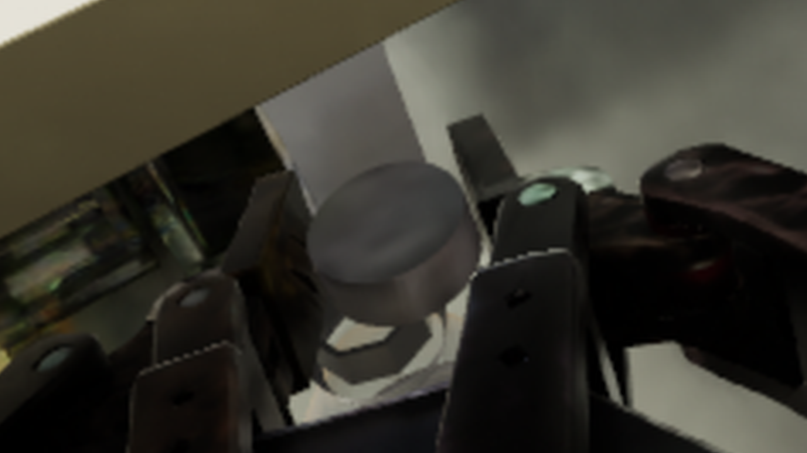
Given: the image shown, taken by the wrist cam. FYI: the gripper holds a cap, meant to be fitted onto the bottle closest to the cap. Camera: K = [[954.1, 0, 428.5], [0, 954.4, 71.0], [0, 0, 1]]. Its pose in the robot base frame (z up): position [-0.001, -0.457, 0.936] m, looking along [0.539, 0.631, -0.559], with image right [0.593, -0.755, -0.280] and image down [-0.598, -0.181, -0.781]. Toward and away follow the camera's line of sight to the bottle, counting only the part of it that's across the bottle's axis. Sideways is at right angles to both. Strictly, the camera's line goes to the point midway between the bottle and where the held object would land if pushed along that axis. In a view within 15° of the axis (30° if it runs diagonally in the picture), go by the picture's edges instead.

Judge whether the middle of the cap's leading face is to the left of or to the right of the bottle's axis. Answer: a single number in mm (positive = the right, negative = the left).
9.9
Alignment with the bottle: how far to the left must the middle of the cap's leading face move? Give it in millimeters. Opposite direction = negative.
9.9
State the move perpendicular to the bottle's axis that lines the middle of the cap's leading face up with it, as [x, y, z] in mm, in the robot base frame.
[-7.6, 6.6, 0.0]
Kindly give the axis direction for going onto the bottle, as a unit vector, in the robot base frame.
[0.00, 0.00, -1.00]
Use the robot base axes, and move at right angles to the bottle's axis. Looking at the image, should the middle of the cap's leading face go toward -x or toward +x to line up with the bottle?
-x
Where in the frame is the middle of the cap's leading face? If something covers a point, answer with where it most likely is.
(404, 261)
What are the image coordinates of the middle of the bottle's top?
(360, 303)
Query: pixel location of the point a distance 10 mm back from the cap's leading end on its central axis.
(386, 221)
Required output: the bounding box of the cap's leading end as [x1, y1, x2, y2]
[328, 203, 482, 328]
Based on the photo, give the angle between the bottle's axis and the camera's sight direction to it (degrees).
45°
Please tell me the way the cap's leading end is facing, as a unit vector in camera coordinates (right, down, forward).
[0.29, 0.78, 0.56]
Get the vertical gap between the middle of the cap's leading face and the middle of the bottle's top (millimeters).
6.1 mm
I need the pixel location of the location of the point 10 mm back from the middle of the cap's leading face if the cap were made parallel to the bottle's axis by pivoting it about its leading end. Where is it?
(386, 221)
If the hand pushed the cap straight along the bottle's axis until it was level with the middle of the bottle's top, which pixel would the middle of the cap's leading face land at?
(414, 285)
